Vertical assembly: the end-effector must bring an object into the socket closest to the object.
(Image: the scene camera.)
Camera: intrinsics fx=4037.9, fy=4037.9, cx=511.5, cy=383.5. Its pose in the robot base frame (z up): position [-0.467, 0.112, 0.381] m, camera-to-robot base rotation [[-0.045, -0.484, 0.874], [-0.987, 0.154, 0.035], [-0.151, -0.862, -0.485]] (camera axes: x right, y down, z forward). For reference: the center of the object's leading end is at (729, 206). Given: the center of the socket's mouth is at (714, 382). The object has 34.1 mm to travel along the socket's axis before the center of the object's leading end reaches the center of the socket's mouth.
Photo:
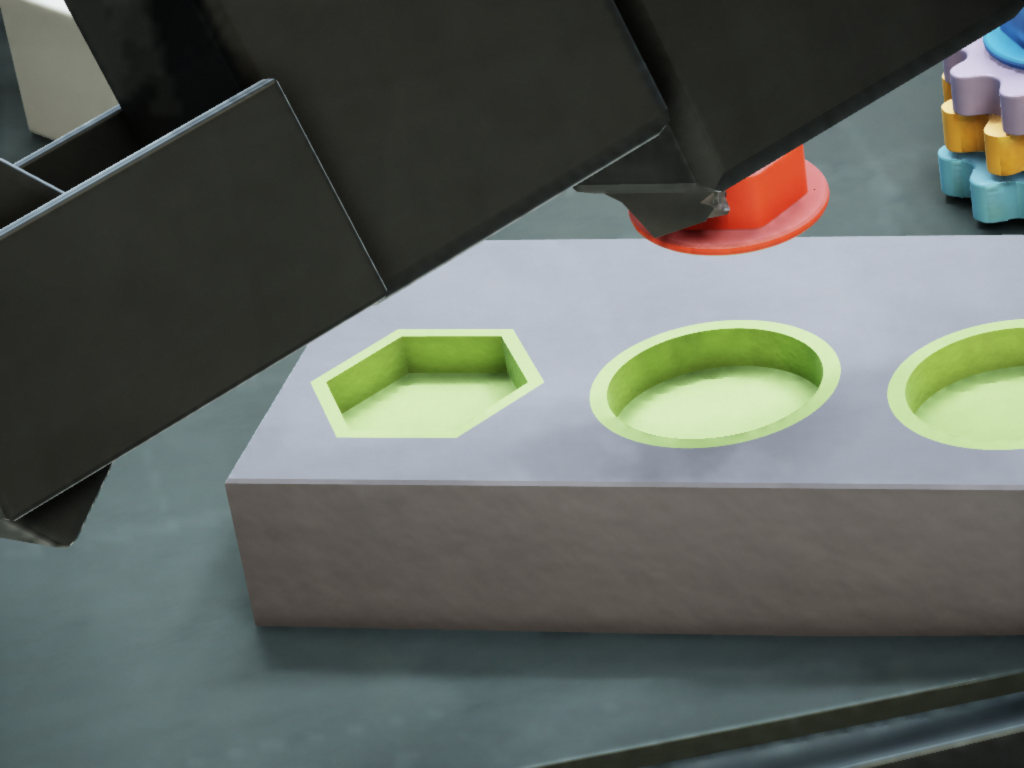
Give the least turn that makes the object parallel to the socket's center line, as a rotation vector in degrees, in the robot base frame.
[-2, 3, 0]
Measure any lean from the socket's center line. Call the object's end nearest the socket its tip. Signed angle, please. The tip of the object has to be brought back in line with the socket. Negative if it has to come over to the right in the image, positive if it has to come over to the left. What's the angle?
-1.8°
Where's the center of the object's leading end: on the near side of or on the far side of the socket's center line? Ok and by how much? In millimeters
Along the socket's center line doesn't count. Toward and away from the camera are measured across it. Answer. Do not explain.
0 mm
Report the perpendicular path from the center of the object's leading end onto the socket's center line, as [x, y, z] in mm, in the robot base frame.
[0.4, 6.9, 0.0]
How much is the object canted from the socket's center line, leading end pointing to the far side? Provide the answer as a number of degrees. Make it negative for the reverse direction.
3.0
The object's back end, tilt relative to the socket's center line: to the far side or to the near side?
near side
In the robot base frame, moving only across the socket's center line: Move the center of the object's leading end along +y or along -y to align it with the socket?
+y
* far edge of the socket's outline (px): (707, 330)
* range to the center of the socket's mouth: 71.2 cm
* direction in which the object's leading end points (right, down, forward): [0.12, 0.84, 0.53]
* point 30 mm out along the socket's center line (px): (692, 232)
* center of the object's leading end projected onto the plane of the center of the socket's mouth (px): (753, 377)
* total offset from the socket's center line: 7 mm
